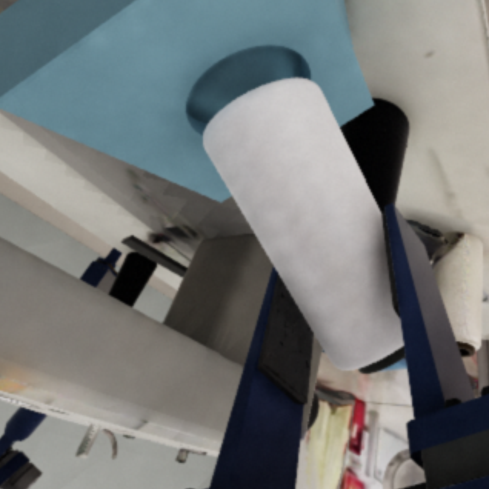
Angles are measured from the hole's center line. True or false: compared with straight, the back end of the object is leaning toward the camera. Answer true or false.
false
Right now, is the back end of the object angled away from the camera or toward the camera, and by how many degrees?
Away from the camera, 13 degrees
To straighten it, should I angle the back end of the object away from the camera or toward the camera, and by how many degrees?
Toward the camera, 13 degrees
